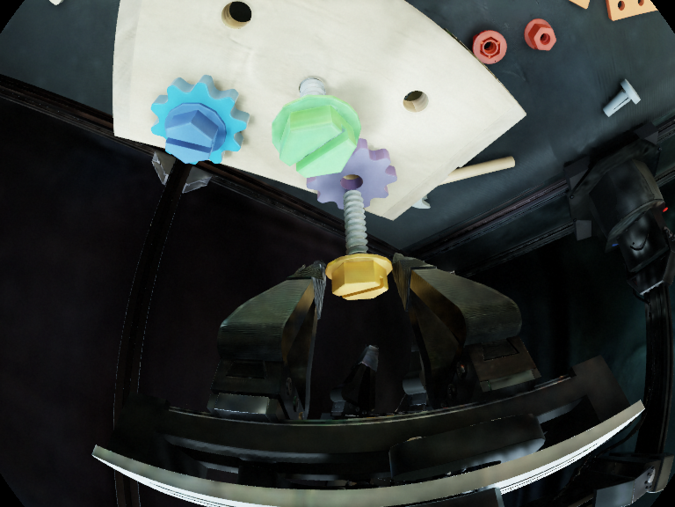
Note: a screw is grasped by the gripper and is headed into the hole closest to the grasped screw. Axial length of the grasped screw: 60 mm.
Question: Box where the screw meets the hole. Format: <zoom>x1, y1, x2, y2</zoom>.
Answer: <zoom>290, 150, 420, 280</zoom>
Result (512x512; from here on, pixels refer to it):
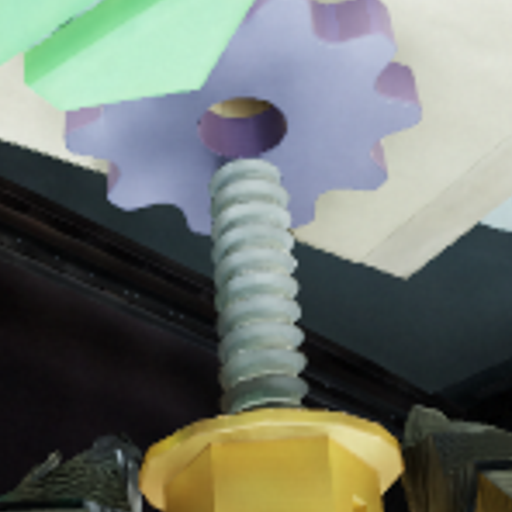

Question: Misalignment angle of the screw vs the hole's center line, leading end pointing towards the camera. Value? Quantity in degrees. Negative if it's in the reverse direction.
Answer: 1

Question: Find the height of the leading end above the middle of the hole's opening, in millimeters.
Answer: 6.2

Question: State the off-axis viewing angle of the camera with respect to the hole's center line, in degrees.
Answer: 47

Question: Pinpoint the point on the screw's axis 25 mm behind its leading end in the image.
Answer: (256,320)

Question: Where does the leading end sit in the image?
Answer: (245,178)

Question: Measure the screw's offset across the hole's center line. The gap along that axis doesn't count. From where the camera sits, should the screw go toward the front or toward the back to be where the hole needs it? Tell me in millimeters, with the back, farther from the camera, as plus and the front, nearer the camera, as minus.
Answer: -4.4 mm

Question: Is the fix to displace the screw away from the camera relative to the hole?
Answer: No

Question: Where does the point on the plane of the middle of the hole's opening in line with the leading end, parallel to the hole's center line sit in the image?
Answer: (242,148)

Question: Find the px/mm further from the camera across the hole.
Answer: 4.5

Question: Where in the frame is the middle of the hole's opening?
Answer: (242,129)
